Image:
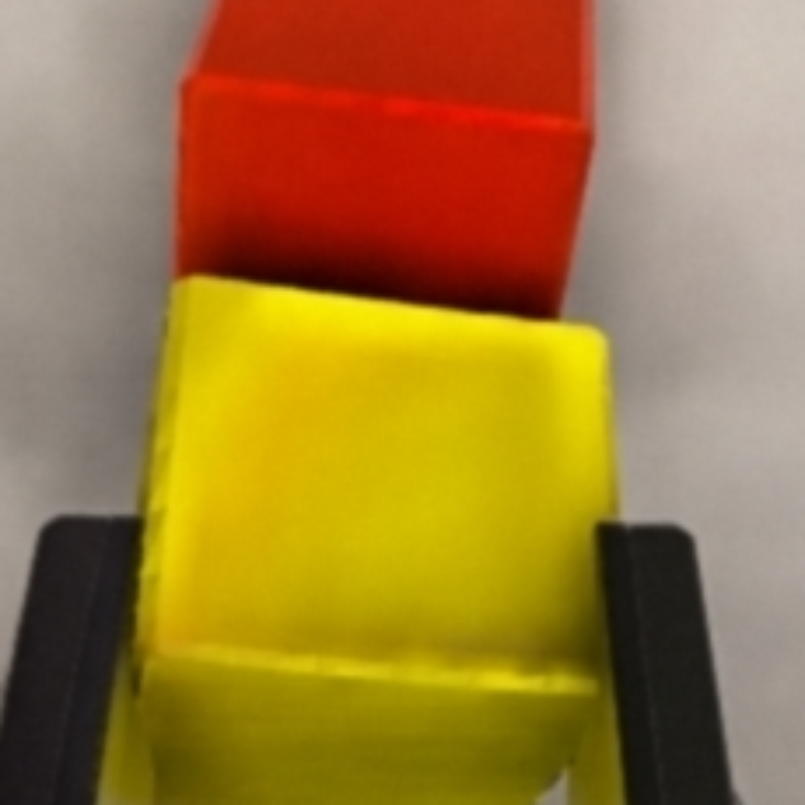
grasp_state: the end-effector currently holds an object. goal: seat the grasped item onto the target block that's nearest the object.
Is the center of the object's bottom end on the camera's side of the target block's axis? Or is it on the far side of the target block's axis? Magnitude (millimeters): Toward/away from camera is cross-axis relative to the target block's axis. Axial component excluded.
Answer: 9.2 mm to the far side
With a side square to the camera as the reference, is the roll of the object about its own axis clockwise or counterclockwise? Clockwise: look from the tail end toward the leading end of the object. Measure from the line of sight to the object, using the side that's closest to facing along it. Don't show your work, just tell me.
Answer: Clockwise
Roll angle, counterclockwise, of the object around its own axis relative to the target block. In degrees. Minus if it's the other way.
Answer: -8
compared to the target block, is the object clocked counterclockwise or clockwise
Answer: clockwise
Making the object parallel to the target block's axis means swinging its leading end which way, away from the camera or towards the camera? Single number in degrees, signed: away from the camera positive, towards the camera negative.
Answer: 14
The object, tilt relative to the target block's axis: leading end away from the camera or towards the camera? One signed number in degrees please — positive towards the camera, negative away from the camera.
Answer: 14
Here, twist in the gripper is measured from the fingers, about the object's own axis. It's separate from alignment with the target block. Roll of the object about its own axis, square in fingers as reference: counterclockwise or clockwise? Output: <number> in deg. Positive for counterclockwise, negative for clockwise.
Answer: -10
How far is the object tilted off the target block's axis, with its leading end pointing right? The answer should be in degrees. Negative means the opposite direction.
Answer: -7
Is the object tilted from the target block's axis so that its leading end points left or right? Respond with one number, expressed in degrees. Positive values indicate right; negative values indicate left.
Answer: -7
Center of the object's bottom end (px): x=356, y=410
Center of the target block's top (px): x=369, y=267
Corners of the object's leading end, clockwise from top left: x=175, y=264, x=613, y=321, x=502, y=524, x=135, y=482
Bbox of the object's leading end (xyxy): [135, 264, 613, 524]
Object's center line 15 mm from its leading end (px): x=352, y=591
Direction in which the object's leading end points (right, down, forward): [0.00, -0.69, 0.73]
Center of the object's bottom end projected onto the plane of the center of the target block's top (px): x=364, y=360
